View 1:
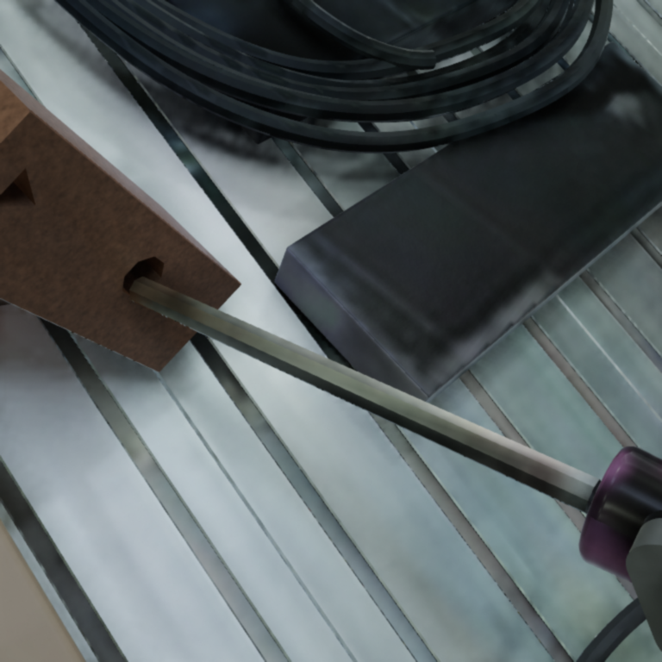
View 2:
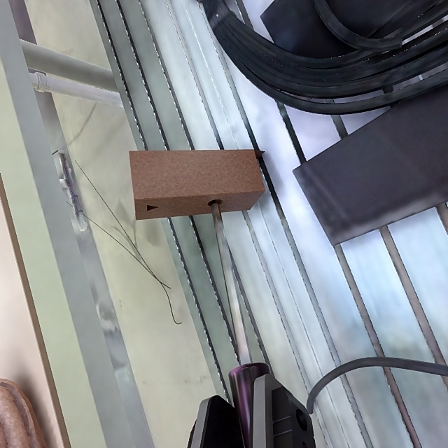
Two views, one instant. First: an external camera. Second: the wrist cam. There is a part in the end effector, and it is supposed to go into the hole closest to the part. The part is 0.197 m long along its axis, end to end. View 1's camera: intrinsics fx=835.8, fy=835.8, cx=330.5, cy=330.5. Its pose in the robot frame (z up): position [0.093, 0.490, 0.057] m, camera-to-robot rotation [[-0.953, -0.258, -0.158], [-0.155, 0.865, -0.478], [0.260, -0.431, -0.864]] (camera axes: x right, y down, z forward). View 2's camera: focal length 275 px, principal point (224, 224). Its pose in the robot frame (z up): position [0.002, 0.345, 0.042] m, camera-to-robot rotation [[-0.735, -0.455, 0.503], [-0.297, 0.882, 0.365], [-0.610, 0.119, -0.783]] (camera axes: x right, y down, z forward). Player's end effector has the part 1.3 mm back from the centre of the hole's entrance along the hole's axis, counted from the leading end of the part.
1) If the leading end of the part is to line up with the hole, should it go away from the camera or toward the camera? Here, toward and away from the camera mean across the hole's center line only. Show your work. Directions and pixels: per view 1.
View 1: leading end at (139, 289), hole at (143, 276)
View 2: leading end at (215, 206), hole at (215, 202)
Let g be the gap along the axis, d the offset away from view 1's camera, and s the offset to the right in view 1
s ≈ -2.4 mm
In view 1 it looks 1.4 mm out along the axis: 0.82 g + 0.57 d = 1.4
In view 2 it looks -0.5 mm across the axis (right is positive): 0.9 d + 0.45 s = -0.5
Solving: g = 1.3 mm, d = 0.6 mm
Final answer: toward
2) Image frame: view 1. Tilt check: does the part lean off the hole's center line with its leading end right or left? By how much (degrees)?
17 degrees left
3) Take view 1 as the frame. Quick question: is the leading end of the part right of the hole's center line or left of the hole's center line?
left
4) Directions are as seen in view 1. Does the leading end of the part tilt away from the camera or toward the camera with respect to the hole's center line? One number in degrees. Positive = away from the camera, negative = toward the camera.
9
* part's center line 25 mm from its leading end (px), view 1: (228, 330)
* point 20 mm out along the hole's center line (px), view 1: (200, 336)
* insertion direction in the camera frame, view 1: [-0.67, -0.63, 0.40]
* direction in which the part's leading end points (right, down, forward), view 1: [-0.81, -0.34, 0.48]
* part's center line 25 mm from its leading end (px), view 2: (220, 235)
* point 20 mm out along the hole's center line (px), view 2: (221, 230)
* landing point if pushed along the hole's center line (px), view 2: (214, 204)
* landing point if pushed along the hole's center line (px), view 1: (136, 286)
